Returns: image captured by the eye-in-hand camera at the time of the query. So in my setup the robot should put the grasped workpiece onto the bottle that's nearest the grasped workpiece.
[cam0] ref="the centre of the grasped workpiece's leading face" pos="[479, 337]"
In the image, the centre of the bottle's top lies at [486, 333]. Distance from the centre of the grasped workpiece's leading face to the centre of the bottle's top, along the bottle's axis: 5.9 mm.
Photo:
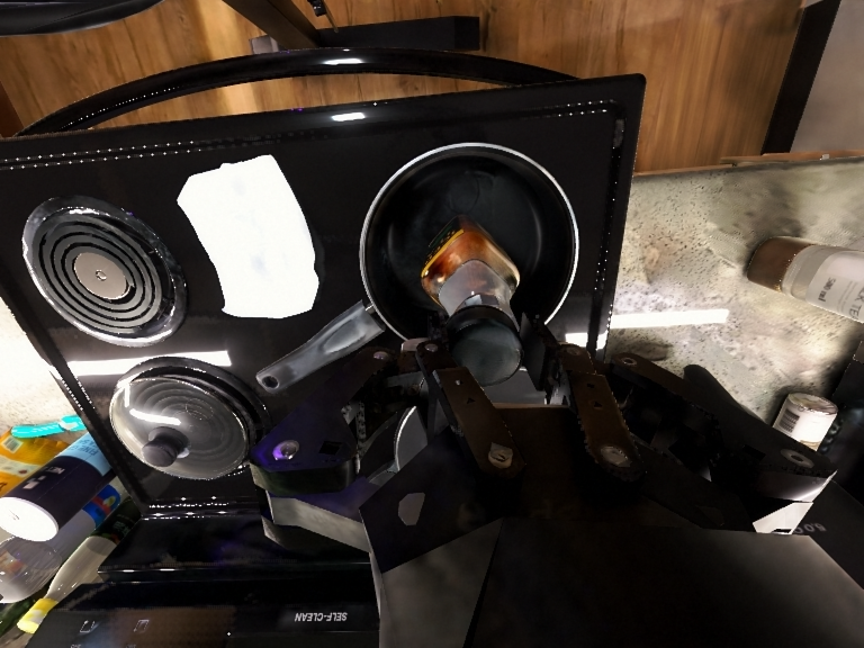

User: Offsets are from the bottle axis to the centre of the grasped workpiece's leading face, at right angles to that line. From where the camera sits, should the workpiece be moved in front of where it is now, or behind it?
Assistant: behind
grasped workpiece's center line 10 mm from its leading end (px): [482, 346]
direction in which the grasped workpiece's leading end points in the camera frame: [0.01, -0.43, 0.90]
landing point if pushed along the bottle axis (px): [478, 332]
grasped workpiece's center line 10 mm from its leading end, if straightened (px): [481, 346]
